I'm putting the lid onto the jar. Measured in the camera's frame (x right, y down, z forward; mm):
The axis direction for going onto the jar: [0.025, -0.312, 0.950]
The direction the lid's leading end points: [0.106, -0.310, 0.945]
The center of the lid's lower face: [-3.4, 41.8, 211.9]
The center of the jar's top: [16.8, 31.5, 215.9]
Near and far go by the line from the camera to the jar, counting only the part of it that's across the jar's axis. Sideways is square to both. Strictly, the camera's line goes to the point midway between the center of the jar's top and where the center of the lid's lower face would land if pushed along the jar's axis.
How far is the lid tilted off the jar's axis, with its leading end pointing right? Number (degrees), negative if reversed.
+5

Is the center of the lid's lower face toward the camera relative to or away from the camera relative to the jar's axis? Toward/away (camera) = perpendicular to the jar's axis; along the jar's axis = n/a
Away

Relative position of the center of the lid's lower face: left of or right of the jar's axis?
Left
